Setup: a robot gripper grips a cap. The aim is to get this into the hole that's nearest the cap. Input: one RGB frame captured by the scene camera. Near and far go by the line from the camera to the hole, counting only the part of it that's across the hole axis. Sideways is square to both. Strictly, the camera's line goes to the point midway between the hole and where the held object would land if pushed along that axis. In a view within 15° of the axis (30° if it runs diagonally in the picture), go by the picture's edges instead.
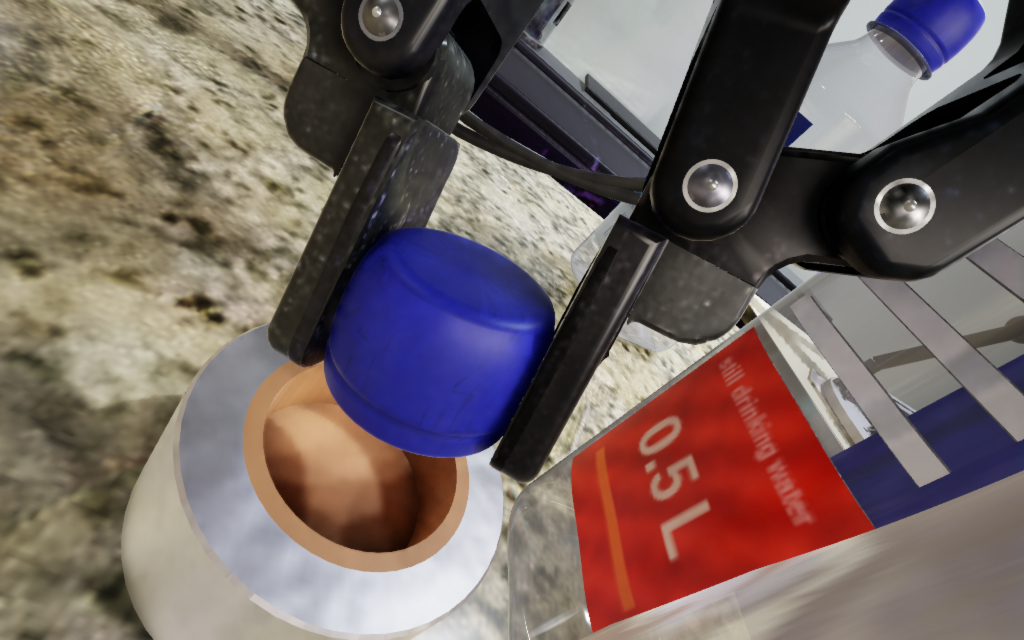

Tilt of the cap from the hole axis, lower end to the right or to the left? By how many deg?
right, 15.0 degrees

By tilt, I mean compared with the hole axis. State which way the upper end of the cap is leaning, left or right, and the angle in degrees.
Left, 15.0 degrees

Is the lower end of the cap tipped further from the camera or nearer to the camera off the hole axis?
nearer

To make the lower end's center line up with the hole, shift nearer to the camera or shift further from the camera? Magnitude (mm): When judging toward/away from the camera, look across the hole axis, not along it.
nearer, 1.9 mm

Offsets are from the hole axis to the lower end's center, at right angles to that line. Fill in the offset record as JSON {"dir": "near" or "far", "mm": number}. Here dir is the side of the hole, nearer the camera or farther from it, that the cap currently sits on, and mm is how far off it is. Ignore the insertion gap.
{"dir": "far", "mm": 1.9}

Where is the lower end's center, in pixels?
[418, 390]

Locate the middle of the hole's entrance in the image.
[370, 447]

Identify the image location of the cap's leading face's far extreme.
[455, 354]

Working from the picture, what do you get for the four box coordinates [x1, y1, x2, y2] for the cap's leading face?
[321, 333, 504, 463]

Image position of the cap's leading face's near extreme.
[367, 440]

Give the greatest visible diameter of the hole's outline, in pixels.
210 px

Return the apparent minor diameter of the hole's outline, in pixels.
171 px

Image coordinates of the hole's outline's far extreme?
[419, 395]

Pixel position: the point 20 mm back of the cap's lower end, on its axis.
[467, 285]

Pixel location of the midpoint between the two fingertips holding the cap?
[417, 392]

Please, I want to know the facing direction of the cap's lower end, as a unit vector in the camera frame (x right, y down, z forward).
[-0.42, 0.80, 0.42]

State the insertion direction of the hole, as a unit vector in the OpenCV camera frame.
[-0.61, 0.62, 0.49]

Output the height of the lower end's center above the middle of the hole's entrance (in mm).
14.8 mm

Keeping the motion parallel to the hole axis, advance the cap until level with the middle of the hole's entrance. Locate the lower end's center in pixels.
[373, 438]

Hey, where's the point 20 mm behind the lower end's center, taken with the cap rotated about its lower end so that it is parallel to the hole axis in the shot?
[493, 310]

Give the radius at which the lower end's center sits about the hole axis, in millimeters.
2.0 mm
